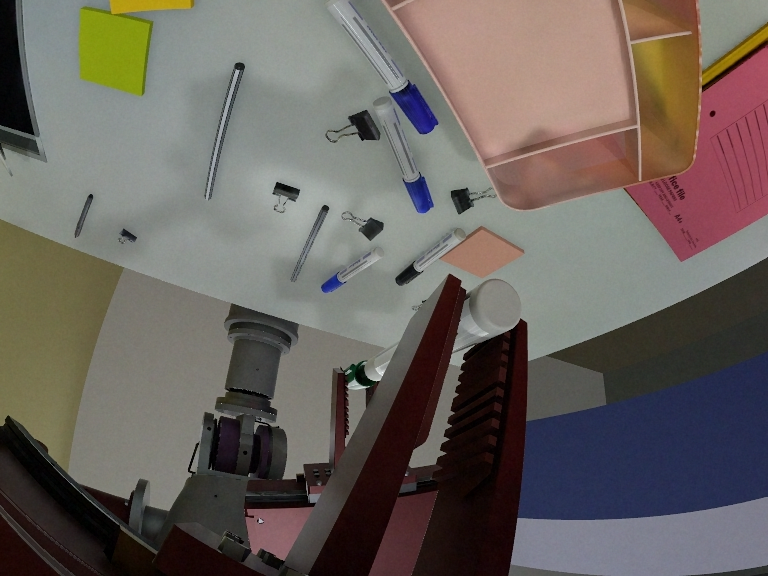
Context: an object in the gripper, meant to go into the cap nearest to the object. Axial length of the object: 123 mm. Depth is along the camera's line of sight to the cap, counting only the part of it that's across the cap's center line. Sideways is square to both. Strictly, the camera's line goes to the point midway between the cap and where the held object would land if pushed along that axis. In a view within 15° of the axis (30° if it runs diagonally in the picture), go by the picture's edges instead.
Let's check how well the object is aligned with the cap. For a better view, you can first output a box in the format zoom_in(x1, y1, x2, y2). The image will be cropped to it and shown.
zoom_in(330, 310, 430, 410)
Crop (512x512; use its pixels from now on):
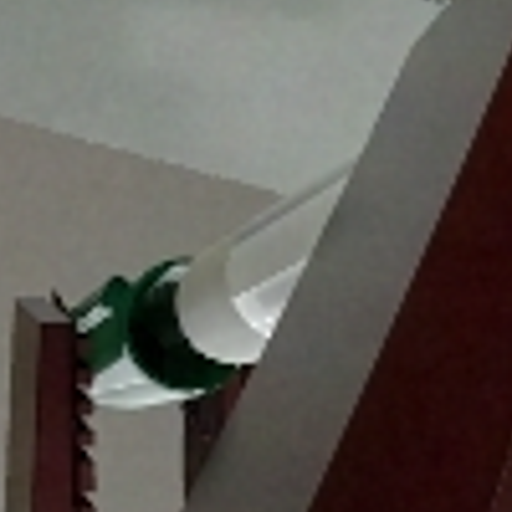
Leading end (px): (234, 304)
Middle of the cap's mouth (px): (189, 324)
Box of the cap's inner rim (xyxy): [128, 264, 249, 386]
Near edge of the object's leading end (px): (182, 333)
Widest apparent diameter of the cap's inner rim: 124 px
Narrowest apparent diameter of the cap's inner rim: 118 px
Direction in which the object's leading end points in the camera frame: [-0.27, 0.34, 0.90]
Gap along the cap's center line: 13 mm
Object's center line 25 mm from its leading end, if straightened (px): (300, 268)
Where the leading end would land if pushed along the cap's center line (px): (205, 320)
